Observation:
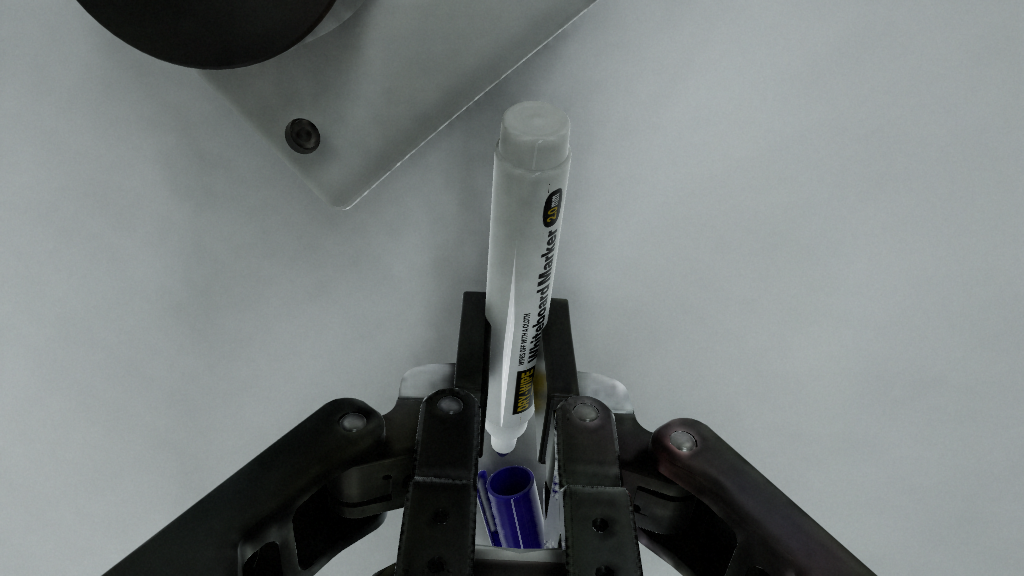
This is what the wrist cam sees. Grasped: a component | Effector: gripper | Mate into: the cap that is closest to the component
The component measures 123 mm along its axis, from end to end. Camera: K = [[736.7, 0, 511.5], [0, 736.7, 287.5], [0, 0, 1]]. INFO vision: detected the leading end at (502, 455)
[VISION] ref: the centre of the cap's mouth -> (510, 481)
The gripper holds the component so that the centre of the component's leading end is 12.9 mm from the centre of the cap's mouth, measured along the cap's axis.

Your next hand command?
Tilt the component's rear end 9° left and 24° away from the camera, pivoting on its leading end. Move the component 2.9 mm away from the camera. Then slide it straight in.
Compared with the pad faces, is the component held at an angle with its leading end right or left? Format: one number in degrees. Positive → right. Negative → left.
1
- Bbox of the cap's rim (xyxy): [490, 467, 530, 495]
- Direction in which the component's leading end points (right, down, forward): [-0.06, 0.67, 0.74]
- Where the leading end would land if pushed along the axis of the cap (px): (509, 487)
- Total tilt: 26°
